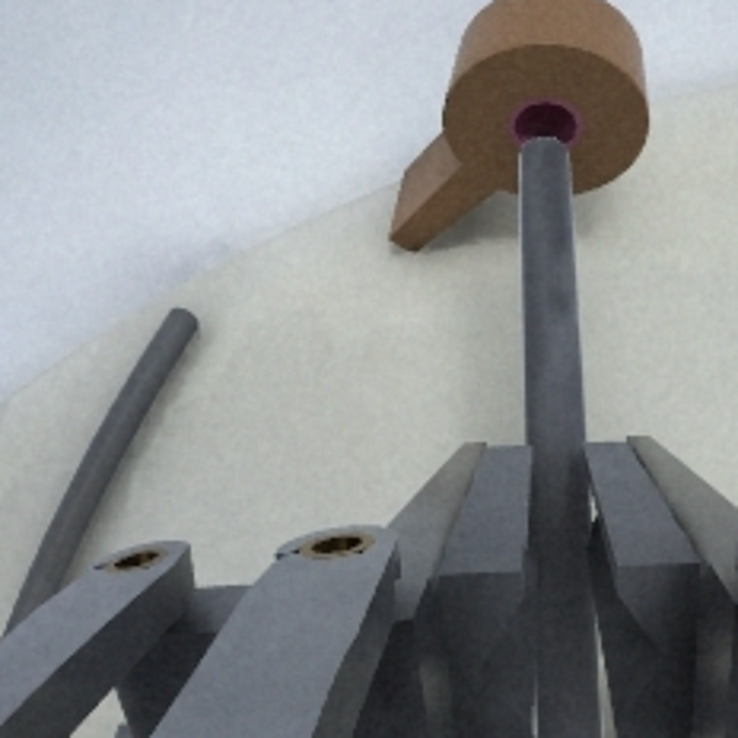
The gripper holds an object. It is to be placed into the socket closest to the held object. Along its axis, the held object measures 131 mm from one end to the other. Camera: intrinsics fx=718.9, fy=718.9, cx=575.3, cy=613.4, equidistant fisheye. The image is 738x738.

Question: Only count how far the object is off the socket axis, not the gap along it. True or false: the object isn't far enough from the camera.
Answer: True
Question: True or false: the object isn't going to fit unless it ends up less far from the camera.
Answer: False
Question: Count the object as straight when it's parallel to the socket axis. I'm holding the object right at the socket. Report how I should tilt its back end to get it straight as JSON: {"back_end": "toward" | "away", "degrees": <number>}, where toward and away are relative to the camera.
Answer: {"back_end": "toward", "degrees": 6}
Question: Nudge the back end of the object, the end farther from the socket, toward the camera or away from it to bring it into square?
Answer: Toward the camera
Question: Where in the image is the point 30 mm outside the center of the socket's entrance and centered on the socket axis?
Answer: (540, 201)
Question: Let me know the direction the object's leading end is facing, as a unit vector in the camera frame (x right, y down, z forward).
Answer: [-0.05, -0.99, 0.15]
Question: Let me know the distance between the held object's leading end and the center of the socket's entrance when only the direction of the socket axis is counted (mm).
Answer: 19.8
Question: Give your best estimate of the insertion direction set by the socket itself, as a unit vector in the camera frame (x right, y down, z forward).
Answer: [0.01, -0.96, 0.27]
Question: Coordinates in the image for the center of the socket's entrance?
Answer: (545, 126)
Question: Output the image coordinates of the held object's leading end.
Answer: (543, 150)
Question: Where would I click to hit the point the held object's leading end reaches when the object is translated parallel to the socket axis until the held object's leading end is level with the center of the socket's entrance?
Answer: (546, 103)
